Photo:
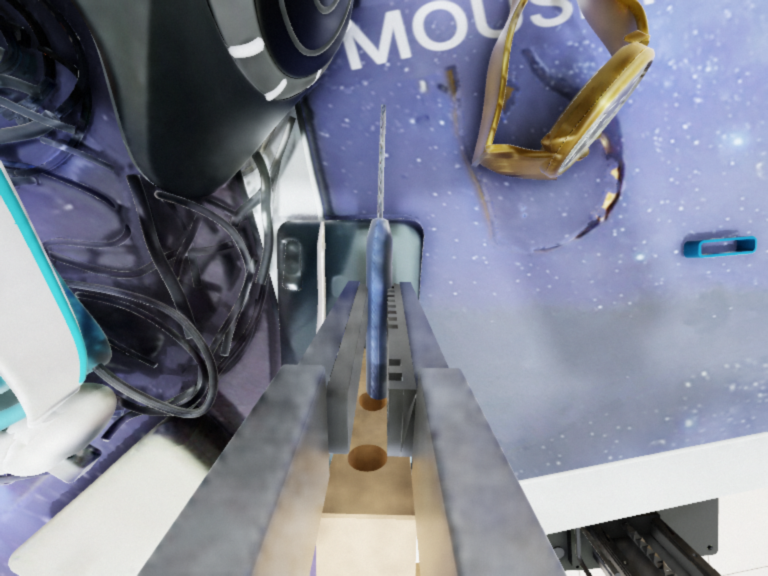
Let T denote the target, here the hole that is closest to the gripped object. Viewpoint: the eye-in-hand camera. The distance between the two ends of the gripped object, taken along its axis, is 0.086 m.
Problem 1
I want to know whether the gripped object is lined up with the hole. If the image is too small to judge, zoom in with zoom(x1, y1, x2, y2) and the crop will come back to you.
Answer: zoom(290, 260, 500, 470)
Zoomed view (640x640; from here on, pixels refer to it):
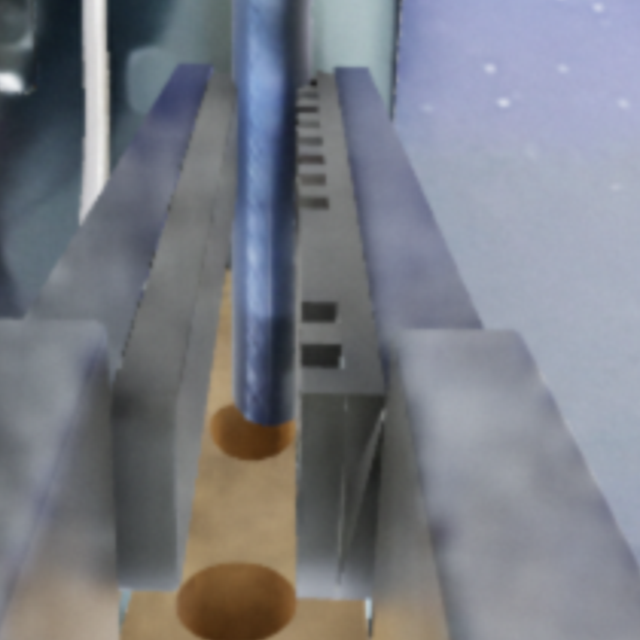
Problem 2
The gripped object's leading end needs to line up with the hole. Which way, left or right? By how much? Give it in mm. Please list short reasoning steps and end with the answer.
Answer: Leading end at [270, 399], hole at [253, 428]
Gap along the axis ≈ 5.6 mm
Pushed straight in, it lands at [269, 450]
Its miss has a component of 16.8 px right
Scale that way ≈ 9.11 px/mm
Offset = 16.8 / 9.11 = 1.8 mm
So: 1.8 mm left
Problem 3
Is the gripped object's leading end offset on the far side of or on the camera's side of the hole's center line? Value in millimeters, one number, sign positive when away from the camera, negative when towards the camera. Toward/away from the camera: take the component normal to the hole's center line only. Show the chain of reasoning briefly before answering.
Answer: Leading end at [270, 399], hole at [253, 428]
Gap along the axis ≈ 5.6 mm
Pushed straight in, it lands at [269, 450]
Its miss has a component of 21.5 px towards the camera
Scale that way ≈ 4.54 px/mm
Offset = 21.5 / 4.54 = 4.7 mm
So: -4.7
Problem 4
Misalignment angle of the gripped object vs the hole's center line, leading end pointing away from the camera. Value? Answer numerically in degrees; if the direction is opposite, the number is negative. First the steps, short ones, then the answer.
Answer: Leading end at [270, 399]
30 mm back along its center line: [273, 124]
If it were straight, that would be at [274, 121]
The difference has a component of 2.7 px towards the camera
At about 1.46 px/mm, that's 2.7 / 1.46 = 1.8 mm
Its rear end leans asin(1.8 / 30) = 3° that way, so its leading end points away from the camera
So: 3
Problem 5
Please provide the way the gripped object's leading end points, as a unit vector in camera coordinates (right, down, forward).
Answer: [-0.01, 0.99, 0.17]
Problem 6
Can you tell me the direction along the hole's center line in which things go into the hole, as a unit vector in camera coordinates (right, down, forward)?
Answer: [-0.02, 0.99, 0.11]
